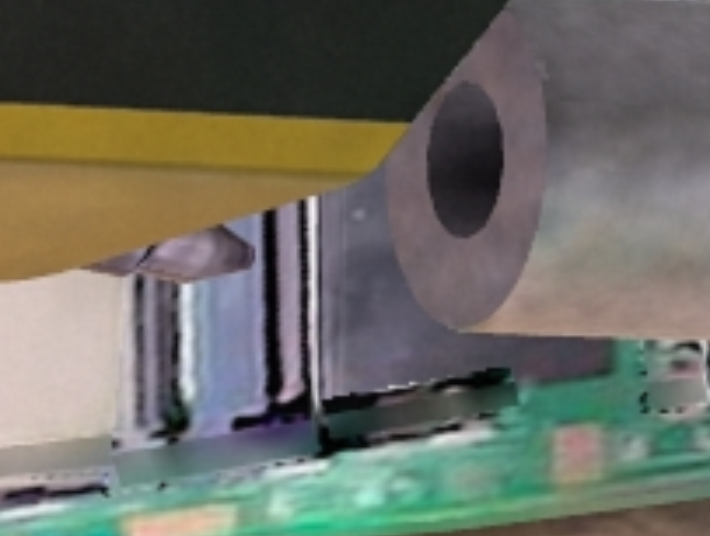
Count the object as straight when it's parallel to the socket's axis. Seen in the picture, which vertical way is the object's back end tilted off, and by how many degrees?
Up, 7°

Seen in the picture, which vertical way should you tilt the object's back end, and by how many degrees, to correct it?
Down, 7°

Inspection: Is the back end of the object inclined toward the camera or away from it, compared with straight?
The back end is inclined 7° toward the camera.

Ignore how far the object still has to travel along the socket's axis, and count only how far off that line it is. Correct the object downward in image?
No

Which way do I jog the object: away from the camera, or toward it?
toward
